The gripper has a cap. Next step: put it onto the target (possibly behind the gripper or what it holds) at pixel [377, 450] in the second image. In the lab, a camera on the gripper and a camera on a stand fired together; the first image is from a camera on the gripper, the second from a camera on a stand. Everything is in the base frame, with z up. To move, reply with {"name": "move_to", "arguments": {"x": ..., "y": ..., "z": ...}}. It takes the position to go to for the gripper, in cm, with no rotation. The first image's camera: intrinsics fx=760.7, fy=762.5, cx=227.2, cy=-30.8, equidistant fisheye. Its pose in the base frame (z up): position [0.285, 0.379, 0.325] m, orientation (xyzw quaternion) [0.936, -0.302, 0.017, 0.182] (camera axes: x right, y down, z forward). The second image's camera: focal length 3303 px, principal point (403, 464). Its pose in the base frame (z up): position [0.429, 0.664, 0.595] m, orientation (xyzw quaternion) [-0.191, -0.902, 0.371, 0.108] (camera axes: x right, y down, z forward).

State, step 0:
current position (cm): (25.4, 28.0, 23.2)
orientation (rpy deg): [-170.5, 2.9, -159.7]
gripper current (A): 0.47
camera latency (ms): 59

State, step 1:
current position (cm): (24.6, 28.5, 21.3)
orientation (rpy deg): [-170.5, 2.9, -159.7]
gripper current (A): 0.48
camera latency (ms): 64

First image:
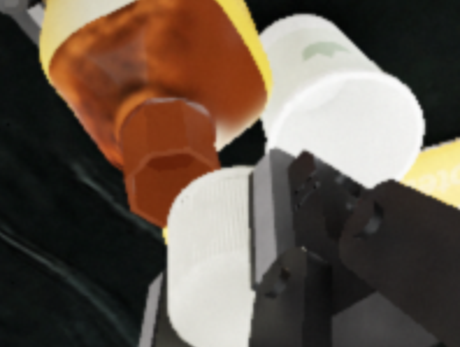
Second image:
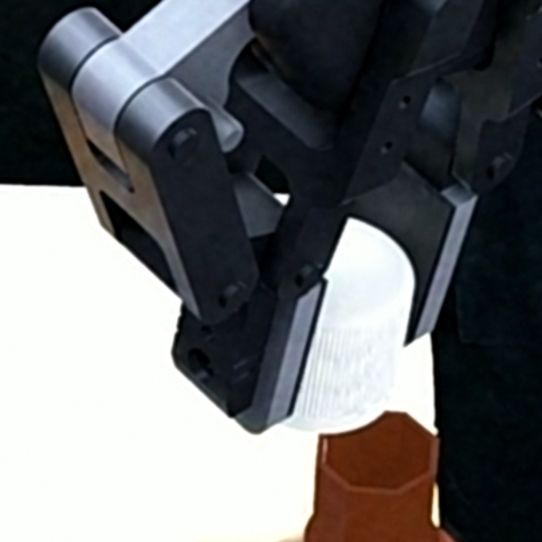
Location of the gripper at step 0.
(25.4, 28.0, 23.2)
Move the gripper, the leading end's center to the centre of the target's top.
{"name": "move_to", "arguments": {"x": 23.4, "y": 28.8, "z": 19.3}}
